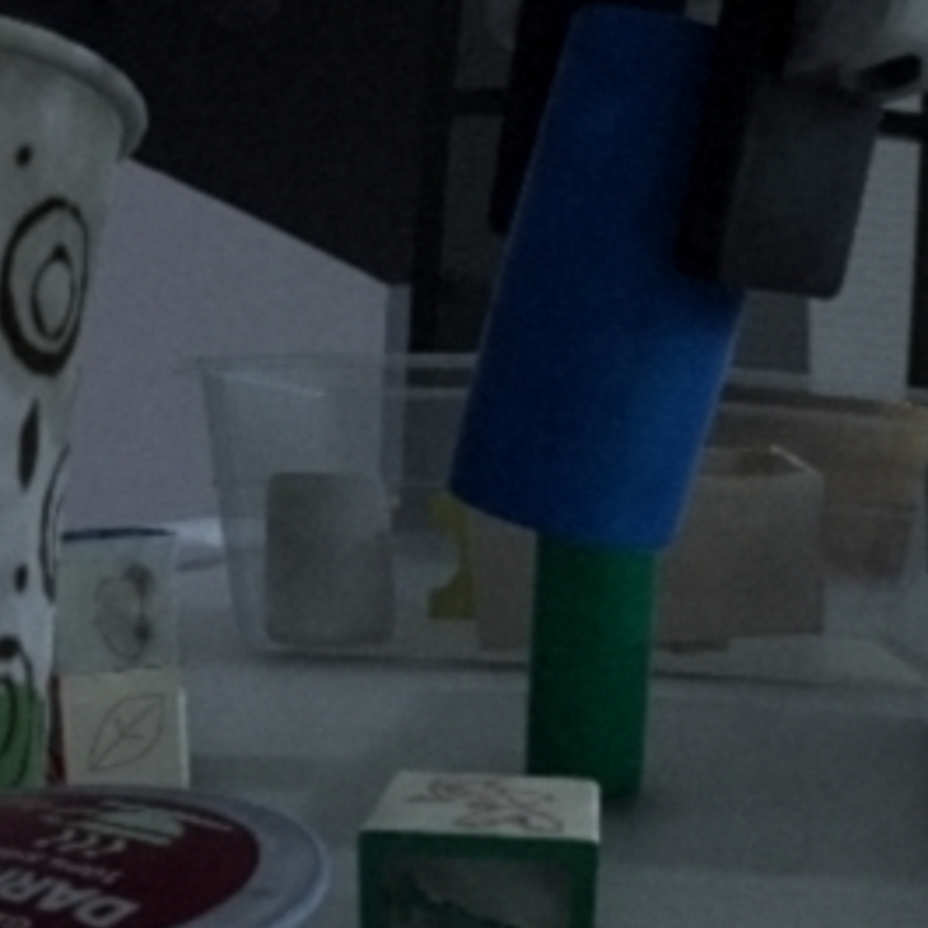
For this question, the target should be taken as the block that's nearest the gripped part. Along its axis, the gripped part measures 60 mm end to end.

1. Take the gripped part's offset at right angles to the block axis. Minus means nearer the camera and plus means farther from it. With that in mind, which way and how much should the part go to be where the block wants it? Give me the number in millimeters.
+6.2 mm
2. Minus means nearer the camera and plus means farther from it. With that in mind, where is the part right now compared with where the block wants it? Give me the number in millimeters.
-6.2 mm
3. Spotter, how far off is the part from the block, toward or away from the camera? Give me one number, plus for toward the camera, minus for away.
+6.2 mm
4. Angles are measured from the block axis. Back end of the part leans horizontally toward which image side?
Right
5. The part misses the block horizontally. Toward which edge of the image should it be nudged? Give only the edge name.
left
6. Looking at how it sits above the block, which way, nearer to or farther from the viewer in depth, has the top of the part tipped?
Toward the viewer
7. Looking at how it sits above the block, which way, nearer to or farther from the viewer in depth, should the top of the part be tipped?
Away from the viewer
